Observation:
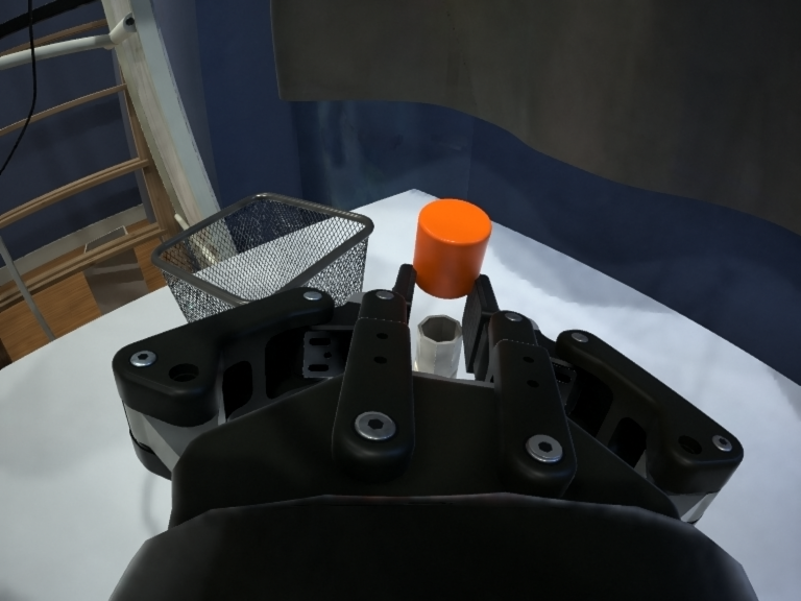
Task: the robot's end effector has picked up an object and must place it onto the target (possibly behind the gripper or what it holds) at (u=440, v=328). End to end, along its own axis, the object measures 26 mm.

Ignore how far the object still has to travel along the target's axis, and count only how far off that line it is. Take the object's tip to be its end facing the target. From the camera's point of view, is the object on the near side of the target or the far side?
The near side.

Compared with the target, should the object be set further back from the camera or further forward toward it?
Further back

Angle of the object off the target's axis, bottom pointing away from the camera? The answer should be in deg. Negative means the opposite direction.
11

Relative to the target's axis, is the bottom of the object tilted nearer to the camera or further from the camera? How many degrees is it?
11 degrees further

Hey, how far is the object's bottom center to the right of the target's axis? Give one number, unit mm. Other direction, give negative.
-0.5

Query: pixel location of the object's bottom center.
(444, 275)

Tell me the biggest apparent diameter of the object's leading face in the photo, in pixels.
66

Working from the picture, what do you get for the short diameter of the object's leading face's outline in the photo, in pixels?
46

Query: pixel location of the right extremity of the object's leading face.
(477, 280)

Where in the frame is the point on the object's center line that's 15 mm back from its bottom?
(450, 245)

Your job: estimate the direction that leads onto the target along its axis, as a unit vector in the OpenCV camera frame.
[-0.02, 0.79, 0.61]

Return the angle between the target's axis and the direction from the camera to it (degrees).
49

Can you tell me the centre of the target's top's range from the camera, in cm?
17.1 cm

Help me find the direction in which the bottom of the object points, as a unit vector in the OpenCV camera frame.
[-0.06, 0.66, 0.75]

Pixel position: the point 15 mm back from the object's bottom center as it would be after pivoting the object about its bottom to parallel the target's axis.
(447, 240)

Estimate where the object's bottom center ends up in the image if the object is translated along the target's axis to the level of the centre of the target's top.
(439, 331)
